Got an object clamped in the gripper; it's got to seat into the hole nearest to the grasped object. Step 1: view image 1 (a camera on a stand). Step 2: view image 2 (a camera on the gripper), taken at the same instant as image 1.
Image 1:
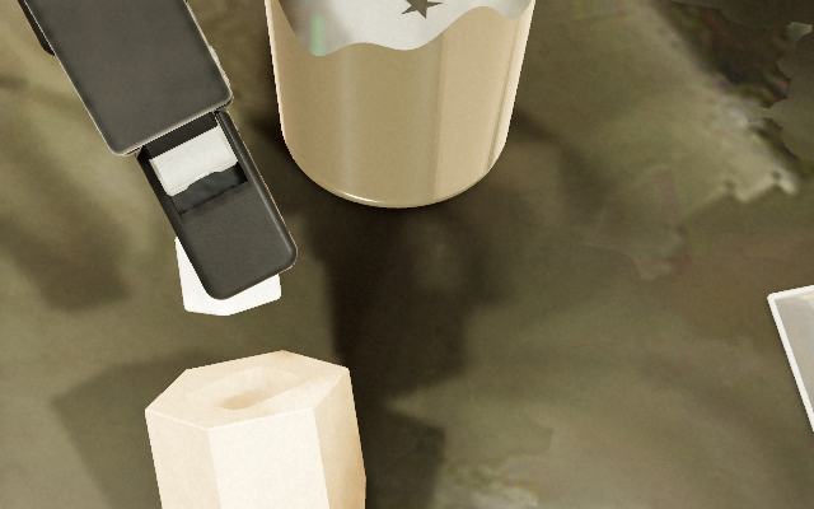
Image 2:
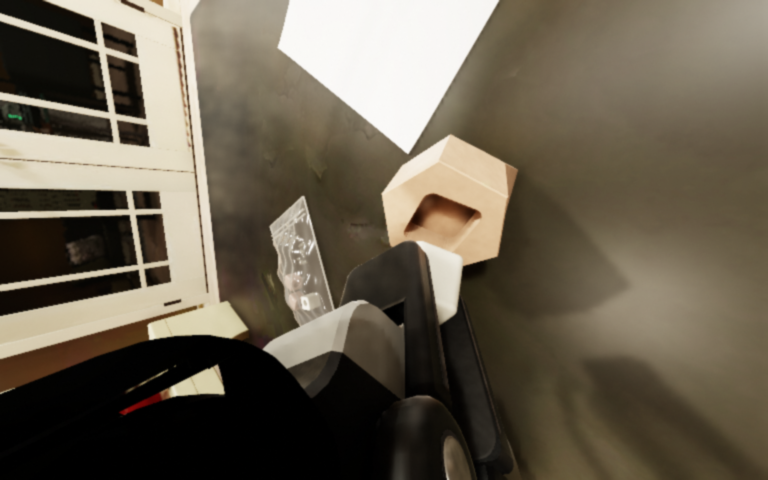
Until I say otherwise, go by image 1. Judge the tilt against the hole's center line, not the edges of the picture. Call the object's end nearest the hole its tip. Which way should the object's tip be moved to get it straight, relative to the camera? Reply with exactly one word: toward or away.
away
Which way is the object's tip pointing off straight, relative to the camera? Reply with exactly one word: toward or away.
toward
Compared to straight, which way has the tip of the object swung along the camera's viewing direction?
Toward the camera
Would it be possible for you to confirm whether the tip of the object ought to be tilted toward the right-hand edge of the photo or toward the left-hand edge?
It ought to be tilted toward the right-hand edge.
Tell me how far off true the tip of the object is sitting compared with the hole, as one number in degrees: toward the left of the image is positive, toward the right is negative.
2°
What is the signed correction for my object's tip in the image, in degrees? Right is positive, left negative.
2°
